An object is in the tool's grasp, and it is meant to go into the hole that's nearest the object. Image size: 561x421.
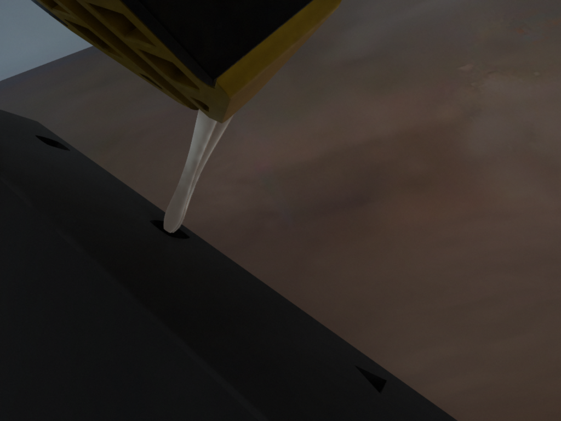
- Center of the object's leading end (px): (168, 230)
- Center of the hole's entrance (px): (169, 229)
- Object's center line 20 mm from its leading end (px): (193, 168)
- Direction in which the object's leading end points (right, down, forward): [-0.41, 0.90, 0.16]
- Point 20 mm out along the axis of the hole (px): (198, 169)
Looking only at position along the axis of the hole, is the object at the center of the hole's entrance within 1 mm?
Yes
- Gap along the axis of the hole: 0 mm
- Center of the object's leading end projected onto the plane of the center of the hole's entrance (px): (168, 231)
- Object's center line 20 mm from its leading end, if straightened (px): (198, 169)
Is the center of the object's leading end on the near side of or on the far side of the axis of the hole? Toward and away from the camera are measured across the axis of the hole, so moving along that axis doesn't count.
Near side
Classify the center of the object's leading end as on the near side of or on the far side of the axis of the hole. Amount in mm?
2 mm to the near side
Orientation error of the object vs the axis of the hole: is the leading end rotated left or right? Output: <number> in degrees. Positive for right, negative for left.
4
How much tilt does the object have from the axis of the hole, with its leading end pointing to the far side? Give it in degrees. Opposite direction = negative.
2
